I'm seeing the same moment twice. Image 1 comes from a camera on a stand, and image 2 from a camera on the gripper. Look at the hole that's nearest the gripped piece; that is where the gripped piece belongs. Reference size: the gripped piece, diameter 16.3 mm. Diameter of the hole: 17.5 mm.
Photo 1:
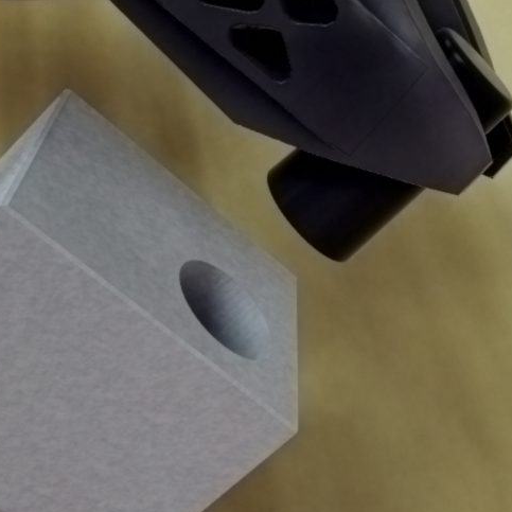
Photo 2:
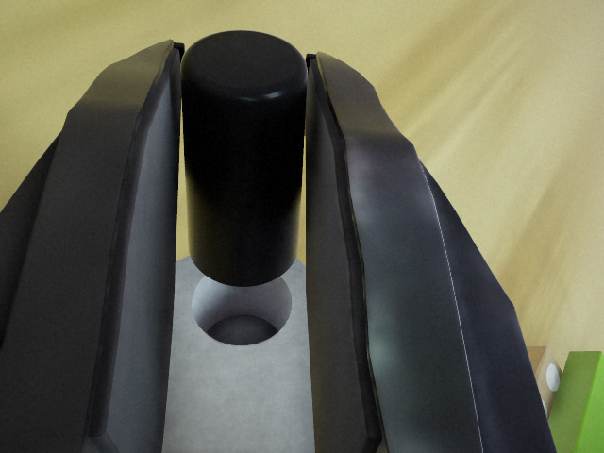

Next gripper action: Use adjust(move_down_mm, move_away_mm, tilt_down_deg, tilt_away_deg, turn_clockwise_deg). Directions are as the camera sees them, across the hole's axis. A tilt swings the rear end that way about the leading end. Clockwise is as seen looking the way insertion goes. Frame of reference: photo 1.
adjust(1.9, 0.0, -1, 0, 0)
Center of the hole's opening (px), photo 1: (226, 308)
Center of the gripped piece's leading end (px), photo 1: (308, 215)
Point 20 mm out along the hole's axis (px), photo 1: (327, 218)
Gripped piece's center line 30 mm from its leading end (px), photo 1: (478, 67)
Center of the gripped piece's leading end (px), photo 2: (244, 243)
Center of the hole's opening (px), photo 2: (242, 301)
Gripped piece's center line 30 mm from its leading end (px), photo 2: (244, 62)
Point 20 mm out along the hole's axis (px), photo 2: (242, 226)
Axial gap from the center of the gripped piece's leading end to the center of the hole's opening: 18.3 mm
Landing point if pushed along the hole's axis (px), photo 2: (243, 310)
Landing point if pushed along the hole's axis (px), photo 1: (217, 298)
